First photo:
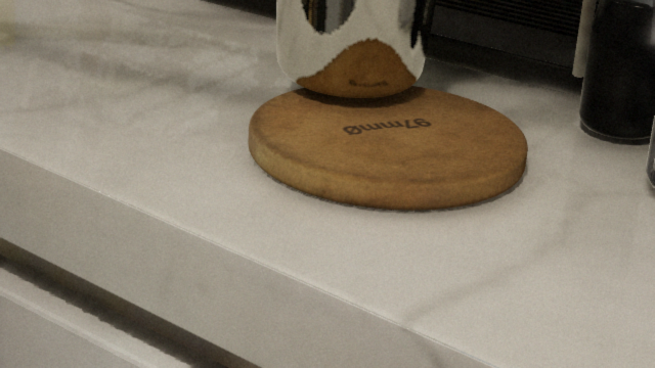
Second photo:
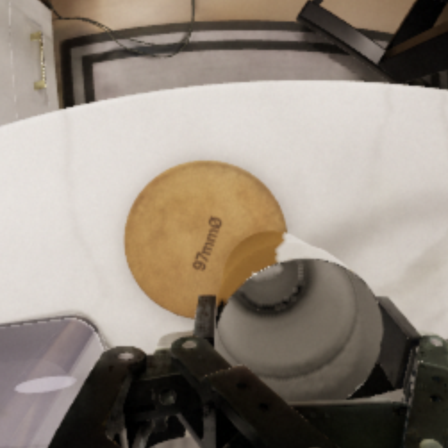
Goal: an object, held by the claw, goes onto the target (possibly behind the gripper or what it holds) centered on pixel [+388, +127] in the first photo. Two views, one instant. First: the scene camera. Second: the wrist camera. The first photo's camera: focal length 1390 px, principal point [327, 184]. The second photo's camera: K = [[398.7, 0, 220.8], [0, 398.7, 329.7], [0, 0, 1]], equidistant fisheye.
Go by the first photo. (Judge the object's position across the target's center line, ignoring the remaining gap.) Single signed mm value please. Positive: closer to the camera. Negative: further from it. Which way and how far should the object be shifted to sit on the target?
38.8
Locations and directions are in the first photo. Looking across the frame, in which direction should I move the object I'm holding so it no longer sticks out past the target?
To the right.
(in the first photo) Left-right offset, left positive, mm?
16.3 mm
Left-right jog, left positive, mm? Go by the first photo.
-16.3 mm
